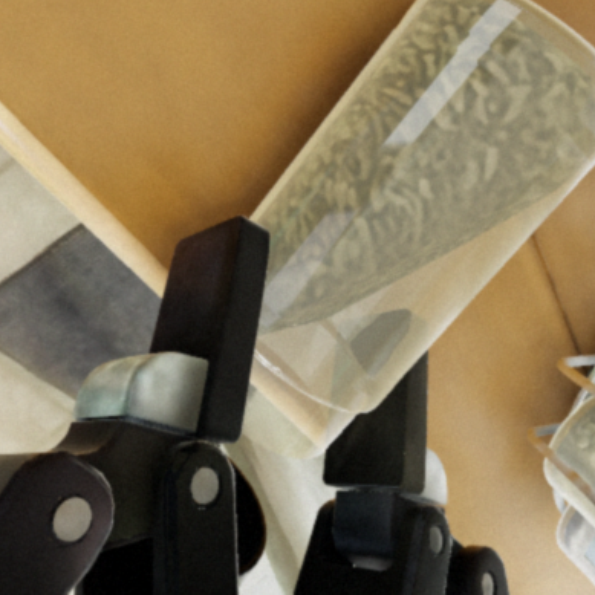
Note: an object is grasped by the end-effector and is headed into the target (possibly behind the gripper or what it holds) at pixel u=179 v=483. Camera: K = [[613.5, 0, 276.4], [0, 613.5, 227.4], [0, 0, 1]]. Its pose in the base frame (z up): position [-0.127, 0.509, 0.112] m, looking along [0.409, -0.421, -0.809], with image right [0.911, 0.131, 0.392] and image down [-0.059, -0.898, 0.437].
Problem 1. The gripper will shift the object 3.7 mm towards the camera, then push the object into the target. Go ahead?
No. Tilt the object's back end 4° left and 3° away from the camera, pivoting on its leading end. Then make that move, and push it straight in.

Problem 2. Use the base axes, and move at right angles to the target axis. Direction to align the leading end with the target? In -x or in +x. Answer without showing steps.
-x

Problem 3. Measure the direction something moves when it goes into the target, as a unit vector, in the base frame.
[-0.48, -0.87, 0.00]

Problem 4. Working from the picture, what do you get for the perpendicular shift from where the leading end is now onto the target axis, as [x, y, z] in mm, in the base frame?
[-2.4, 1.3, 2.5]

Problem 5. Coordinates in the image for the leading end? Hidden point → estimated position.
(253, 381)

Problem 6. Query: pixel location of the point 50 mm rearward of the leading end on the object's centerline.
(407, 197)

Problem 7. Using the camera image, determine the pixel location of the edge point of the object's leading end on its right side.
(327, 444)

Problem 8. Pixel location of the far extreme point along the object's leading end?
(274, 352)

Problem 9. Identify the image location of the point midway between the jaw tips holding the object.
(310, 276)

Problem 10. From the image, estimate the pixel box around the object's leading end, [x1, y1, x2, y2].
[174, 316, 328, 459]

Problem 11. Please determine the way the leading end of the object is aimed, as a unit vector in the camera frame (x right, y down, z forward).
[-0.60, 0.77, 0.22]

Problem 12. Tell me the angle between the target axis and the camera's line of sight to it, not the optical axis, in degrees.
57°

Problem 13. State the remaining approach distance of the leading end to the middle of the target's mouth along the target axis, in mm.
26.9 mm

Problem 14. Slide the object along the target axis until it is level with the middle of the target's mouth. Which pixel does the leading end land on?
(186, 476)

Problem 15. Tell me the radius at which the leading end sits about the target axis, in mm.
3.7 mm
